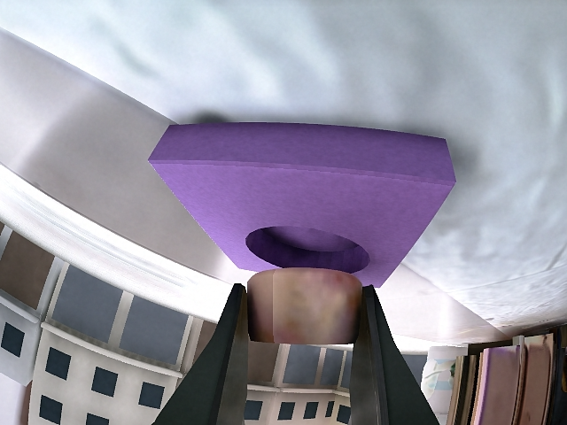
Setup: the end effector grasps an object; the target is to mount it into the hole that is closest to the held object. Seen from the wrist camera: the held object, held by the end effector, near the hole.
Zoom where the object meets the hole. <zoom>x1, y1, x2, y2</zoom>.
<zoom>210, 140, 440, 370</zoom>
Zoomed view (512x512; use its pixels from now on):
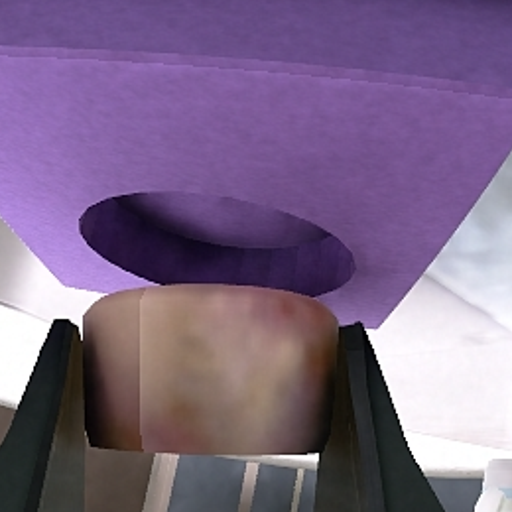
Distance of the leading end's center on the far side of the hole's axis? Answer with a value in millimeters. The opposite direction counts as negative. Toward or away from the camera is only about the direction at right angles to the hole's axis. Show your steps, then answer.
Leading end at x=211, y=316, hole at x=214, y=257
Gap along the axis ≈ 9.9 mm
Pushed straight in, it lands at x=218, y=274
Its miss has a component of 16.1 px further from the camera
Scale that way ≈ 1.53 px/mm
Offset = 16.1 / 1.53 = 10.5 mm
So: +10.5
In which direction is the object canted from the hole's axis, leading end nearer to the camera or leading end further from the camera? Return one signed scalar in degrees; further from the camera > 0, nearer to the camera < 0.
-1
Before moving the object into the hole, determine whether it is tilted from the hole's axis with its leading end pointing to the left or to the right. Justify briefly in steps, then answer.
Leading end at x=211, y=316
30 mm back along its center line: x=205, y=453
If it were straight, that would be at x=185, y=451
The difference has a component of 21.1 px to the right
At about 4.84 px/mm, that's 21.1 / 4.84 = 4.4 mm
Its back end leans asin(4.4 / 30) = 8° that way, so its leading end points to the left
So: Left
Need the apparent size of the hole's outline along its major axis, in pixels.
281 px
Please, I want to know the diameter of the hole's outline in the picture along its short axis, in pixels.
102 px
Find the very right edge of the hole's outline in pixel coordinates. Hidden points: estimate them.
x=350, y=279
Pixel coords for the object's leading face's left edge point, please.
x=88, y=310
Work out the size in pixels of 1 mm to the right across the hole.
4.8
